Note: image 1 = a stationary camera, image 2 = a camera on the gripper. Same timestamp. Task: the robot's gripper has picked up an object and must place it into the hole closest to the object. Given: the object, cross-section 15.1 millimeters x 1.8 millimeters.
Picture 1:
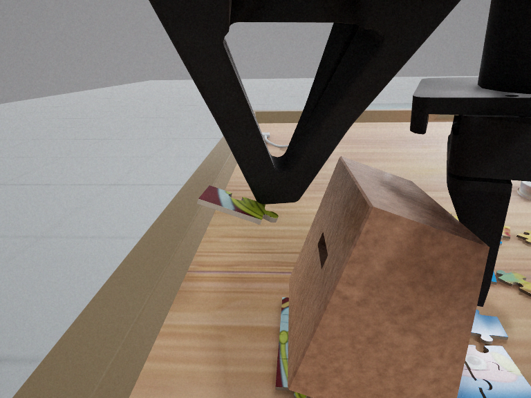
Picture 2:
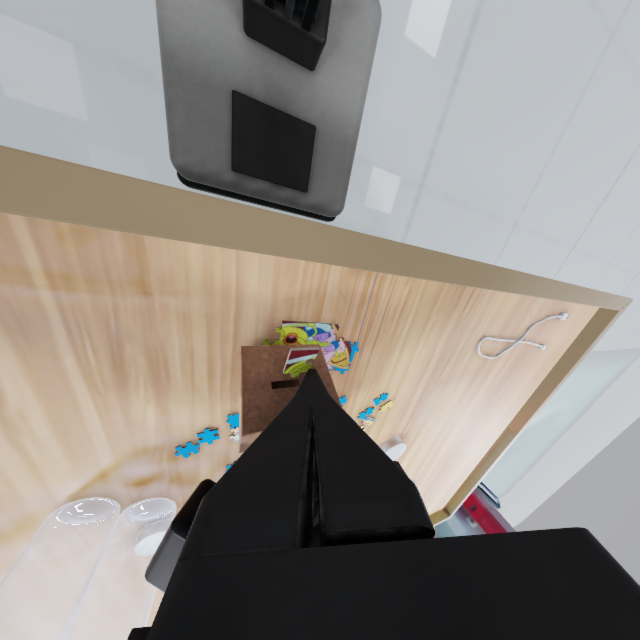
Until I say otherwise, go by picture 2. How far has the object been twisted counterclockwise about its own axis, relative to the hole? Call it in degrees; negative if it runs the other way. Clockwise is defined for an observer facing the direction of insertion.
0

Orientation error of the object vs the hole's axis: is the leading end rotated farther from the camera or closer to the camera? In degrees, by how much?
1° closer

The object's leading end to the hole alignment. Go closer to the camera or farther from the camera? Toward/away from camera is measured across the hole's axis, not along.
Farther

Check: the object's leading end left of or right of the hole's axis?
Right
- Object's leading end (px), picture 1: (277,218)
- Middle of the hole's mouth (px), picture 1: (322,249)
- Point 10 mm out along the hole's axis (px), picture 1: (293,239)
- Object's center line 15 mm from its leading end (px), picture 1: (233,203)
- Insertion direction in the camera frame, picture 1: [0.94, 0.33, 0.04]
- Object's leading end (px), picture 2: (294,376)
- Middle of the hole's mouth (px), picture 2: (285,383)
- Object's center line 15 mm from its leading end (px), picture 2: (300,360)
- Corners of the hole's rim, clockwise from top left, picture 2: (271,381), (298,378), (300,385), (271,389)
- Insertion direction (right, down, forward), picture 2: [-0.31, 0.72, 0.62]
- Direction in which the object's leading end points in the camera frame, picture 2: [-0.31, 0.73, 0.61]
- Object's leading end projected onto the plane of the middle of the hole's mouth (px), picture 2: (288,390)
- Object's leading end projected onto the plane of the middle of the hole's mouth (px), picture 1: (327,236)

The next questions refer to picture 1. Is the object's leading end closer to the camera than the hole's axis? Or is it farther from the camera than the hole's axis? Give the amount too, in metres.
0.0009 m closer

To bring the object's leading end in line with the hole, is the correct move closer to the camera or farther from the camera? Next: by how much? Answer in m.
0.0009 m farther
